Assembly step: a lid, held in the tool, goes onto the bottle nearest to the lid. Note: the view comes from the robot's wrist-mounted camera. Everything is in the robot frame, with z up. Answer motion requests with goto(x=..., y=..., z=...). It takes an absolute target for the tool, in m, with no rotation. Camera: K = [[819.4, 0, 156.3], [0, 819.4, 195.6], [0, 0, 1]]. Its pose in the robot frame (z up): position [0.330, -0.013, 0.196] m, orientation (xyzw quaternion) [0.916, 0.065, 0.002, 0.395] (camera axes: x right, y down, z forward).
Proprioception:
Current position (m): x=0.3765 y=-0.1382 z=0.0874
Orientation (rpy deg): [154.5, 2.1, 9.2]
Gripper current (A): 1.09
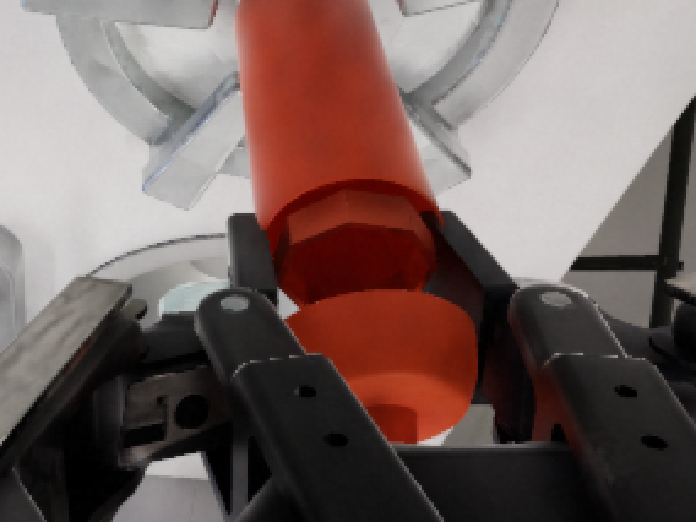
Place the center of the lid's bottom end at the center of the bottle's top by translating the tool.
goto(x=0.3766, y=-0.1385, z=0.0718)
